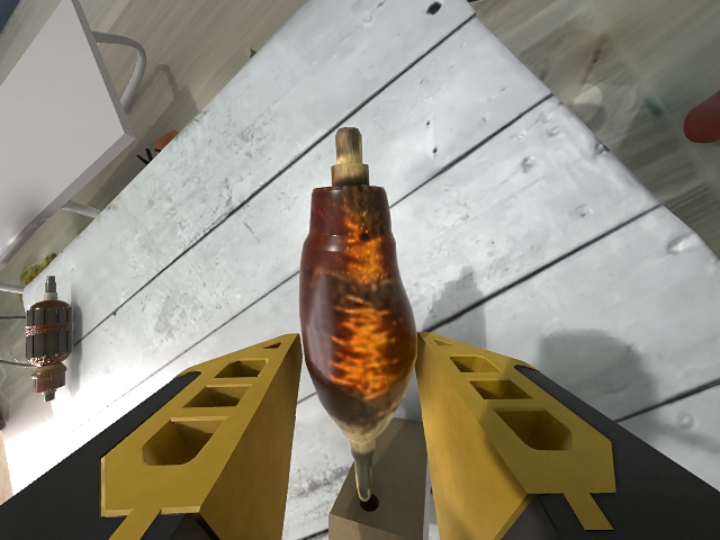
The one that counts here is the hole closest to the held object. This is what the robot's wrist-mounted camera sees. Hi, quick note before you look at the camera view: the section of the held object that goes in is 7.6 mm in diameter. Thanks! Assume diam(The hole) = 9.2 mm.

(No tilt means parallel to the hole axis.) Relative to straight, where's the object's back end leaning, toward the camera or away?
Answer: It's leaning toward the camera.
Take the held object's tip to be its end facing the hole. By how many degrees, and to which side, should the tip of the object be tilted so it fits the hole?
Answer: 2° to the left
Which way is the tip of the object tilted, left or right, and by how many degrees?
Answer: Right, 2 degrees
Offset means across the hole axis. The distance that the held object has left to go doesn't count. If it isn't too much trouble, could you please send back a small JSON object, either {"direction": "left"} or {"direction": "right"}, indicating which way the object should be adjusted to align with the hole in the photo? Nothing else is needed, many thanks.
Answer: {"direction": "right"}
